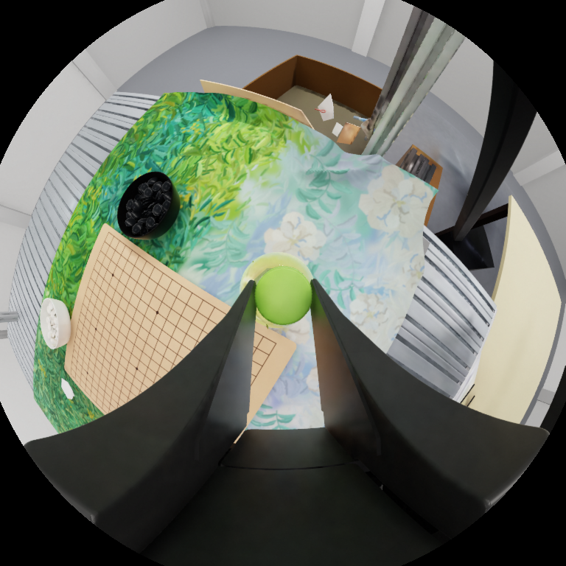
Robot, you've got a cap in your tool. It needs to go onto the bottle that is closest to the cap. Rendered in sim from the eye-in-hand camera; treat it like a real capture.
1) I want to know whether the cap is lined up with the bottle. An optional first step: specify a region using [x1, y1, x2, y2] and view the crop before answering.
[220, 240, 340, 360]
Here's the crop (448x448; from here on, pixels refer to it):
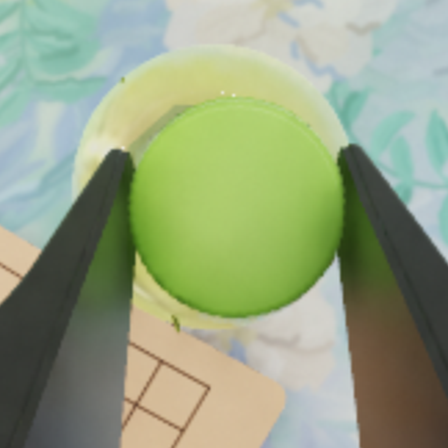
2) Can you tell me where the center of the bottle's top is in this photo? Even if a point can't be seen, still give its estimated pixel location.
(203, 182)
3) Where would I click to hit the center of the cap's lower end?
(236, 201)
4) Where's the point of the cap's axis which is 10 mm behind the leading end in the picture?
(237, 207)
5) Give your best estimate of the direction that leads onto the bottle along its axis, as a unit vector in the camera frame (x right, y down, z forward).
[0.00, 0.05, 1.00]
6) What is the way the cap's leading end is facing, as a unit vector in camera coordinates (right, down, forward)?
[-0.01, -0.02, 1.00]
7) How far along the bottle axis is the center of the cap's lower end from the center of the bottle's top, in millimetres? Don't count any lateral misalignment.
Can't tell exactly from nearly end-on: about 0 to 8 mm. A side view would help.
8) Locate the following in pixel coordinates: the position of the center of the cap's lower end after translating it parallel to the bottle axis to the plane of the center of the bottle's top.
(236, 201)
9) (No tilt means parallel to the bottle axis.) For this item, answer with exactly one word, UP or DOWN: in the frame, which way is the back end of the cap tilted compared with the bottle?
DOWN
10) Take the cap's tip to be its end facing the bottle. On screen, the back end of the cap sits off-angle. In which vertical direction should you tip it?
Up
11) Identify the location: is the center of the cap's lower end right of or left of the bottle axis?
Right
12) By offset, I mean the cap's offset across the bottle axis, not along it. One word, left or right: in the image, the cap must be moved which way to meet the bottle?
left
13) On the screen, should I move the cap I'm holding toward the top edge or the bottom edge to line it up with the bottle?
top
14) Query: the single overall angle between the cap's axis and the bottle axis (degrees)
4
